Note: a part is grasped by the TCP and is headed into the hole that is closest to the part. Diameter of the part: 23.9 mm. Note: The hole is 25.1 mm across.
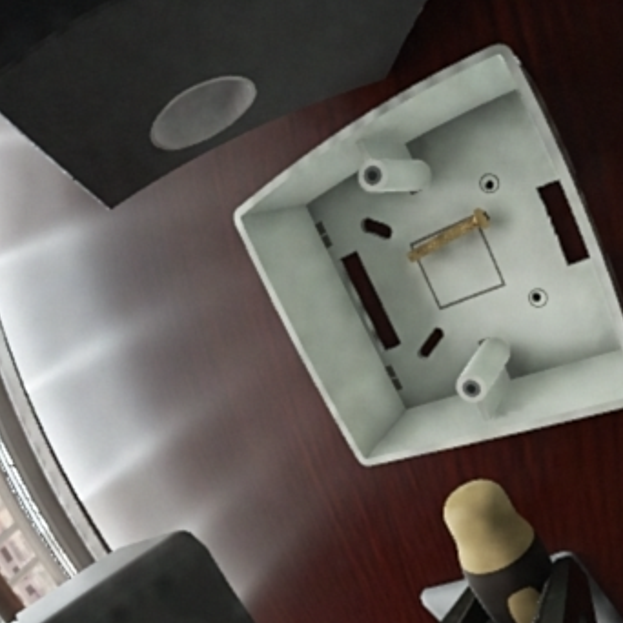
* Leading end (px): (465, 488)
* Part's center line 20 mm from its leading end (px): (497, 548)
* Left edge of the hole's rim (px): (157, 142)
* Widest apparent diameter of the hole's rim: 107 px
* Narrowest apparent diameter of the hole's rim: 48 px
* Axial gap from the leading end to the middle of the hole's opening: 113.2 mm
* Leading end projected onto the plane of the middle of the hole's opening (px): (248, 88)
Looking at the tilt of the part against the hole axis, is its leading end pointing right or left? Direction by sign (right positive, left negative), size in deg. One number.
+2
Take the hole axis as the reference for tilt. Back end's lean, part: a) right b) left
b
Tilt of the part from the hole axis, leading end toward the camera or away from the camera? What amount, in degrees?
4° away
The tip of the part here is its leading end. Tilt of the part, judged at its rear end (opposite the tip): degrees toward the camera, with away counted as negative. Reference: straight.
4°
